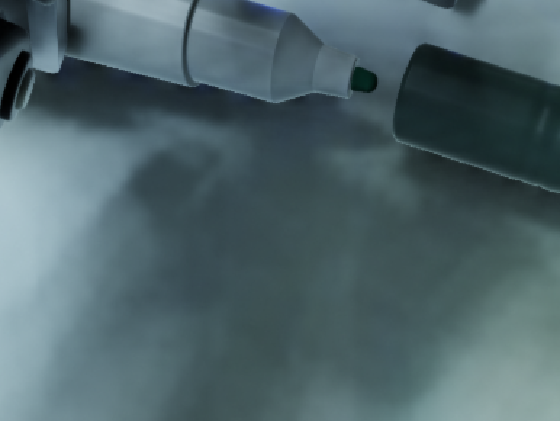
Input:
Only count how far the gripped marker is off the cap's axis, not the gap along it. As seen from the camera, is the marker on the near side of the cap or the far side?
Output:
near
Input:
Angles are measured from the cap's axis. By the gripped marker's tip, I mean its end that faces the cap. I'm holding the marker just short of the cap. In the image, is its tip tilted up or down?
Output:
Up
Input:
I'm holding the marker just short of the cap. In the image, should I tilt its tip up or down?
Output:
Down
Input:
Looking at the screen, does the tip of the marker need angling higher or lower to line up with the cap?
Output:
Lower
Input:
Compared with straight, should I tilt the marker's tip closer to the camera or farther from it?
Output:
Closer to the camera.
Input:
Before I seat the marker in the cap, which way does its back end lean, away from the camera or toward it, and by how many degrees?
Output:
Toward the camera, by 7 degrees.
